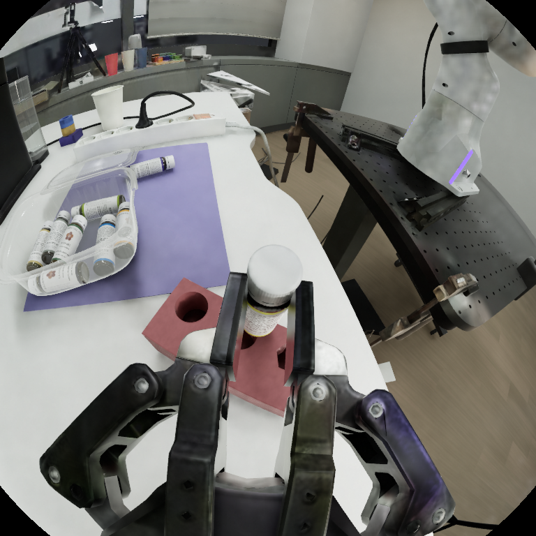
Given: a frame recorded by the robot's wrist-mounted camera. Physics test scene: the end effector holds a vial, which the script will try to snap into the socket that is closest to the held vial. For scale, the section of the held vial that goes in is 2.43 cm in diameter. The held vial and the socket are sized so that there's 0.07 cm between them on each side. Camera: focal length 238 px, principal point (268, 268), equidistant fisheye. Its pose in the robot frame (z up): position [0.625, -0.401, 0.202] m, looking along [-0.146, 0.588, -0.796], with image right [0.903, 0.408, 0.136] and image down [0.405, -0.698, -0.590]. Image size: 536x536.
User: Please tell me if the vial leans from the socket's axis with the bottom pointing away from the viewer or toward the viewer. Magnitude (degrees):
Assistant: away, 10°
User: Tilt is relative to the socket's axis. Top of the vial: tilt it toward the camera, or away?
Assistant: Away
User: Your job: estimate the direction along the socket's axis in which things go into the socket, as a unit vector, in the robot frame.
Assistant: [0.00, 0.00, -1.00]
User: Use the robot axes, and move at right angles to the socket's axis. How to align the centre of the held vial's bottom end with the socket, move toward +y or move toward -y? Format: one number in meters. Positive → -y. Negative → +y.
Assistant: 0.0091
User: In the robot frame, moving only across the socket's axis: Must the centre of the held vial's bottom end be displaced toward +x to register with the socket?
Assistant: no
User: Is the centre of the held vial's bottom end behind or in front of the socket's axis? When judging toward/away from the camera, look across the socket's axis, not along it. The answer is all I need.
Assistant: behind
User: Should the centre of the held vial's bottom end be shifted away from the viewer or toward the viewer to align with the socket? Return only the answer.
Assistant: toward
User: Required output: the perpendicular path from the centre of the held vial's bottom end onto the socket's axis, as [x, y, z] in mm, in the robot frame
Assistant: [-8.6, -9.1, 0.0]
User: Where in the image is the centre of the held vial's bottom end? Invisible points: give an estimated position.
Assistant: (258, 320)
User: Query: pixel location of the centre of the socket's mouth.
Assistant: (239, 332)
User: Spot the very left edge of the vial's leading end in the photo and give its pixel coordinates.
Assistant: (240, 316)
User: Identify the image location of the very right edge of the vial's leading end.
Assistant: (275, 323)
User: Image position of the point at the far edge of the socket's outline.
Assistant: (243, 316)
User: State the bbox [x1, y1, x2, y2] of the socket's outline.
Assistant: [221, 315, 257, 349]
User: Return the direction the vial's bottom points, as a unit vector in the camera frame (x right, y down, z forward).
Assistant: [-0.12, 0.44, 0.89]
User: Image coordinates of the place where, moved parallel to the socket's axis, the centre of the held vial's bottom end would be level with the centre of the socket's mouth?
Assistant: (256, 327)
